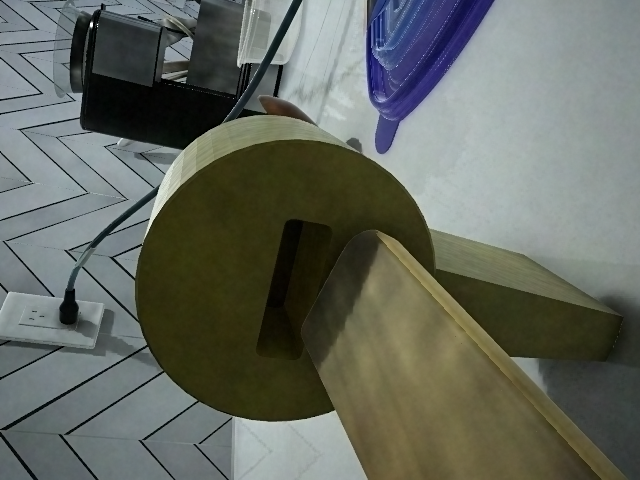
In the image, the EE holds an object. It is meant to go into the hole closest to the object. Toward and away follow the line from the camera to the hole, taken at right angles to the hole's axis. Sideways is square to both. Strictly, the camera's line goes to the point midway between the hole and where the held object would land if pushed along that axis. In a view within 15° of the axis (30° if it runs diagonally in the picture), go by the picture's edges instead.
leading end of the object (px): (340, 276)
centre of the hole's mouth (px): (293, 292)
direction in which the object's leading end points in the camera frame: [-0.22, -0.35, 0.91]
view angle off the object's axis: 29°
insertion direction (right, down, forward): [-0.20, -0.30, 0.93]
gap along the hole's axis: 4.2 mm
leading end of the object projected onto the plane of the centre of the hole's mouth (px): (336, 269)
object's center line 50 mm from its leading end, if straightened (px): (426, 412)
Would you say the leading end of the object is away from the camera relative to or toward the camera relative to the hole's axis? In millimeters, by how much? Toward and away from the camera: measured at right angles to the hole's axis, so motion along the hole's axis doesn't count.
toward, 0.1 mm
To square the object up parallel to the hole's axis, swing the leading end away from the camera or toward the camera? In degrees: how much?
away, 3°
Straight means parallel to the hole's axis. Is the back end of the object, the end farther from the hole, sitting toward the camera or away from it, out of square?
Away from it
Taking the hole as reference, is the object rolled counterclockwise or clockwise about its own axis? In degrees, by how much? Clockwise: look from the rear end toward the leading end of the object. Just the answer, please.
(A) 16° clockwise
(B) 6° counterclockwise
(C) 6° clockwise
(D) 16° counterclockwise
A
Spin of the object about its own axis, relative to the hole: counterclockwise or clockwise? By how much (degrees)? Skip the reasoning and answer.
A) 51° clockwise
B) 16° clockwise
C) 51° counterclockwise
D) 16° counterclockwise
B
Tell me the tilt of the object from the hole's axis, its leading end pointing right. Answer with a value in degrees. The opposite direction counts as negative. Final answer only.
0
